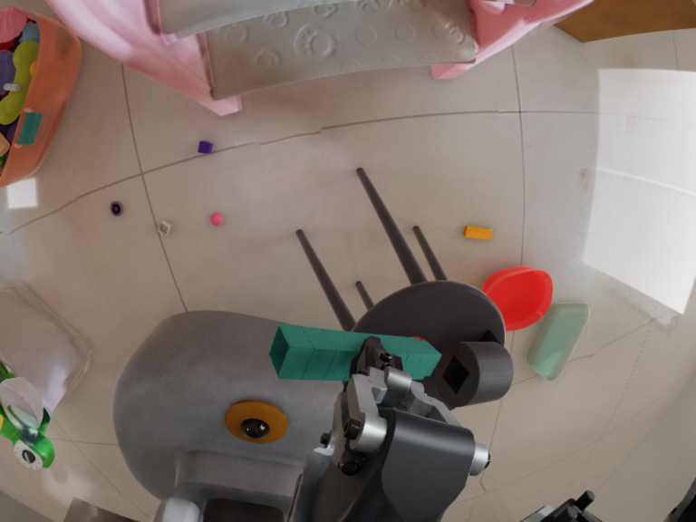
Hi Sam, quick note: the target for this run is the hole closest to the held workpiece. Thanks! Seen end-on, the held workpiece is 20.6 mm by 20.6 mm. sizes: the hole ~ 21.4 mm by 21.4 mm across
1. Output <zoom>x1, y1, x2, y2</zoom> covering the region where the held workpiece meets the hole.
<zoom>350, 290, 480, 420</zoom>
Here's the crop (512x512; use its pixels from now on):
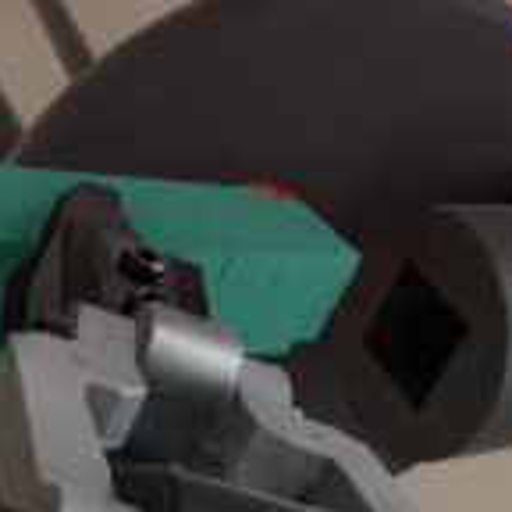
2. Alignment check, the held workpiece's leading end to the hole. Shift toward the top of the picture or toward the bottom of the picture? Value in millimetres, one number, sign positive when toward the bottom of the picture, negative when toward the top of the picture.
13.0
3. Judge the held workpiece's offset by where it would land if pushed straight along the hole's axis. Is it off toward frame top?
Yes
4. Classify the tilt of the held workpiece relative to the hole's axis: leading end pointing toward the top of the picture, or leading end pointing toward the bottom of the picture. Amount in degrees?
Down, 0.9°
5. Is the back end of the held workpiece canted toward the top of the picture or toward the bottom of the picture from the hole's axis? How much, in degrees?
Up, 0.9°
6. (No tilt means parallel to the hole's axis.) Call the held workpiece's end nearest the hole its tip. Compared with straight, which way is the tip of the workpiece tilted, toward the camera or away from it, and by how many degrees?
Away from the camera, 9.2°
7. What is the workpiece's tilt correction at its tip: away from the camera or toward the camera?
The tip needs 9.2° toward the camera.
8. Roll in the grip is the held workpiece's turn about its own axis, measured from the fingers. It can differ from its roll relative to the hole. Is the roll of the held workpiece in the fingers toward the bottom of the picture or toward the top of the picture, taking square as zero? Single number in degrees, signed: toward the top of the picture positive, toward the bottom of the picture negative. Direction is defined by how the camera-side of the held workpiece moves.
0.8
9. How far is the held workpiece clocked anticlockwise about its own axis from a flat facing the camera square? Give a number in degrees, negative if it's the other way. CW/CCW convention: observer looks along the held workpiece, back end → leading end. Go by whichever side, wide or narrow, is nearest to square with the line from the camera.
-34.7
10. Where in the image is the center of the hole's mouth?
[412, 335]
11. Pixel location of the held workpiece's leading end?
[307, 270]
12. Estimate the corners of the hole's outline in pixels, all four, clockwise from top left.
[407, 257], [469, 327], [417, 413], [361, 341]
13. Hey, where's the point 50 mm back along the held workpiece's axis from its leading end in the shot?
[90, 264]
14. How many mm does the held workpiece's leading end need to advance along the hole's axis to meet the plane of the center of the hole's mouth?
26.0 mm
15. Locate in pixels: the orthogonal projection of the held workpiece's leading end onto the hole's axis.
[307, 342]
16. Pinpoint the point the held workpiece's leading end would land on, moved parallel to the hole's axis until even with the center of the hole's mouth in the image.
[412, 267]
